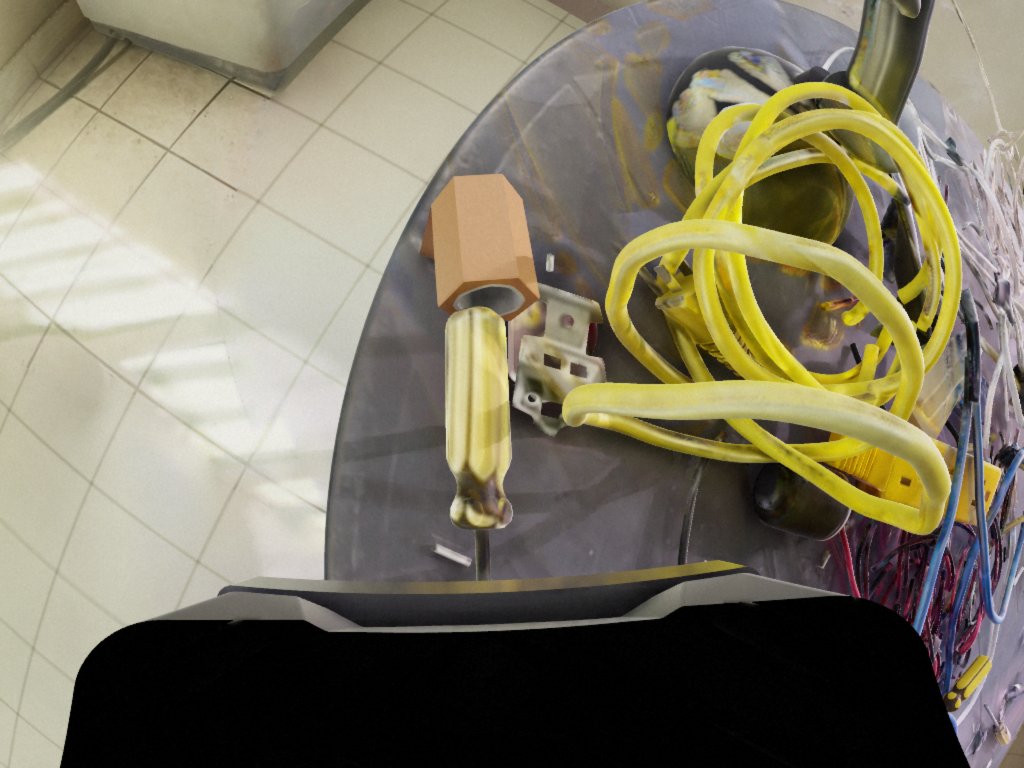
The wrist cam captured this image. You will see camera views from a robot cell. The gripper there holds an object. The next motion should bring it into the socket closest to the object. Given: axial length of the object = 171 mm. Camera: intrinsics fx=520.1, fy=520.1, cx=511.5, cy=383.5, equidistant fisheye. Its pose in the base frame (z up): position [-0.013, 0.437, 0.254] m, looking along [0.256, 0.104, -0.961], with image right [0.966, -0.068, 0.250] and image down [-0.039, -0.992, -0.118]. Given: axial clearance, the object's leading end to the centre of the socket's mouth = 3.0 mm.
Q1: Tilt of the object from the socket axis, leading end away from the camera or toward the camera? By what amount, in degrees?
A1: toward, 1°

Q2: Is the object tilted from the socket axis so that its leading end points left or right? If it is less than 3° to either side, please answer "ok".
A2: right

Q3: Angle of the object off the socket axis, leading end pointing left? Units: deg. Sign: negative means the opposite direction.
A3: -4

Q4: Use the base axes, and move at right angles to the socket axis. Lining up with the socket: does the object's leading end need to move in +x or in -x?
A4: +x

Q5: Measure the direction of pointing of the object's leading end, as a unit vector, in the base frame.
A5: [0.07, 0.98, -0.21]

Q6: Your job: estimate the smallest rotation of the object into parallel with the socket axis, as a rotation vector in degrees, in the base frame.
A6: [-2, 1, 4]

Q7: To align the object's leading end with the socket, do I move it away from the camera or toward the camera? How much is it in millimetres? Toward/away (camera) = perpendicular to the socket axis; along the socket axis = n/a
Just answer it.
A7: away, 0.3 mm
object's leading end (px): (475, 312)
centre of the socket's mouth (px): (489, 302)
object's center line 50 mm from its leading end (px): (479, 475)
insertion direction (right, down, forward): [-0.13, -0.93, 0.33]
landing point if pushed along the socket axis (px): (474, 304)
